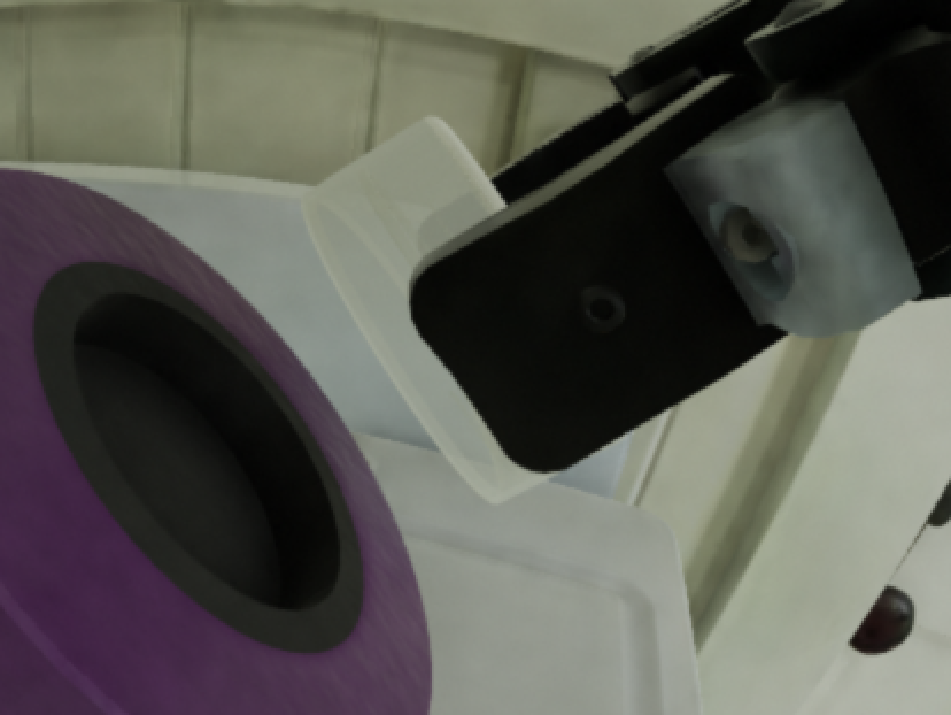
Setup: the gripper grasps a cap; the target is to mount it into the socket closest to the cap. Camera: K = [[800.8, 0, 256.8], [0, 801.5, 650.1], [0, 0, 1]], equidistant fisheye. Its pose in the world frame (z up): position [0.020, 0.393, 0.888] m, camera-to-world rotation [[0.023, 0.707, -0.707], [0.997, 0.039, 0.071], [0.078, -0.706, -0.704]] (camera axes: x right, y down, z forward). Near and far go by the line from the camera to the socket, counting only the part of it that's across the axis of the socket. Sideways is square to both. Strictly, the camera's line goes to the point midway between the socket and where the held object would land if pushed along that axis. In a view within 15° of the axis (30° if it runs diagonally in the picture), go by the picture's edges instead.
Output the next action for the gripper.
Swing the cap's back end 3° up in the image, pivoting on its leading end. Move the cap 3.6 mm up in the image and 5.5 mm towards the camera. Then guide it straight in.

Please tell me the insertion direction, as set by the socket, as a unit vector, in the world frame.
[-0.08, -0.69, -0.72]

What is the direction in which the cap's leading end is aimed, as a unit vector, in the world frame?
[-0.09, -0.73, -0.68]

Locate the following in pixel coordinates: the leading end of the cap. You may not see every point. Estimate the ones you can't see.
(410, 343)

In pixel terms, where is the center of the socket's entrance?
(222, 440)

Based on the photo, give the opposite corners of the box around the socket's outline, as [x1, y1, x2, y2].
[73, 293, 340, 609]

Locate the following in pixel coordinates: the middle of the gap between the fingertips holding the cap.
(444, 326)

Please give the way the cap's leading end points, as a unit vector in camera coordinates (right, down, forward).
[-0.78, 0.39, 0.49]

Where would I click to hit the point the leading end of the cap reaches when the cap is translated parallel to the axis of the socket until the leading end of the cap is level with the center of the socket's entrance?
(253, 452)

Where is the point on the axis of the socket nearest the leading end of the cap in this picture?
(385, 323)
